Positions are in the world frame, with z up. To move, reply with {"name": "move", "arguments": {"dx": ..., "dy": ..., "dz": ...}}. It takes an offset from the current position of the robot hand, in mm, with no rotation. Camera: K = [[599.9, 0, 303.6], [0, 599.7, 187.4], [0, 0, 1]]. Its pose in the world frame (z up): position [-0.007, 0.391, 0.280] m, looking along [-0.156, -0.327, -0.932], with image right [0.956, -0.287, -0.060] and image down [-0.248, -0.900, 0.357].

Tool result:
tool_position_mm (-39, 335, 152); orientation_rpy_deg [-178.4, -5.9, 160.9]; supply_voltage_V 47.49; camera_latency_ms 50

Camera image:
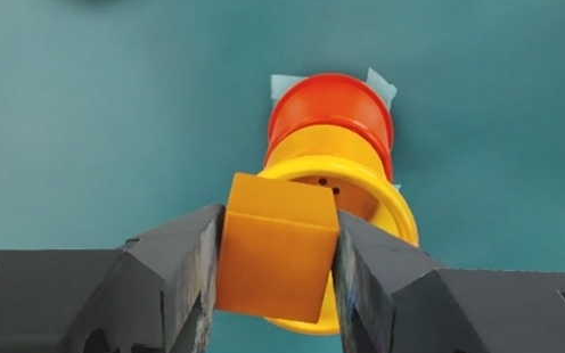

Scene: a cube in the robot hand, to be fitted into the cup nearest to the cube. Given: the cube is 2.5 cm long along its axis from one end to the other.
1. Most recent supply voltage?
47.49 V
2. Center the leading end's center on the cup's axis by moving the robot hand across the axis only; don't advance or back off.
{"name": "move", "arguments": {"dx": 4, "dy": -22, "dz": 0}}
